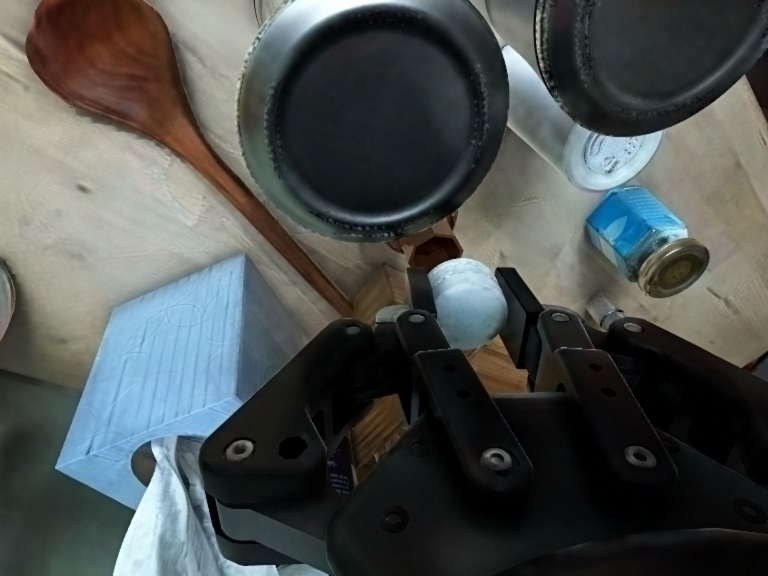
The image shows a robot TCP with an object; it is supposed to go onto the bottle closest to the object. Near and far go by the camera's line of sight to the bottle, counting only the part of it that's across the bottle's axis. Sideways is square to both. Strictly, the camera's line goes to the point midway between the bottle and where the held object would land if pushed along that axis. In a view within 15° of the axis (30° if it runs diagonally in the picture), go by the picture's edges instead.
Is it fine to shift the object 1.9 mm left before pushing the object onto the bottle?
No. Tilt the object's rear end 3° right and 14° away from the camera, pivoting on its leading end. Then make that move, and push it straight on.
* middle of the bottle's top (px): (435, 256)
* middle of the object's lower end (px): (458, 292)
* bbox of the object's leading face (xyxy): [420, 257, 496, 324]
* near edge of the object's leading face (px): (443, 261)
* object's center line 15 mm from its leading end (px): (466, 312)
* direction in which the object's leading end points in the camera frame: [-0.04, -0.48, 0.88]
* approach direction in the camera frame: [-0.20, -0.63, 0.75]
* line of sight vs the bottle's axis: 40°
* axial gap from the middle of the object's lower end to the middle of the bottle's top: 24.6 mm
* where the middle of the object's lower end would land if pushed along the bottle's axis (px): (440, 255)
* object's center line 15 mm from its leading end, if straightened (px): (471, 318)
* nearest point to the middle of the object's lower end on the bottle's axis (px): (453, 293)
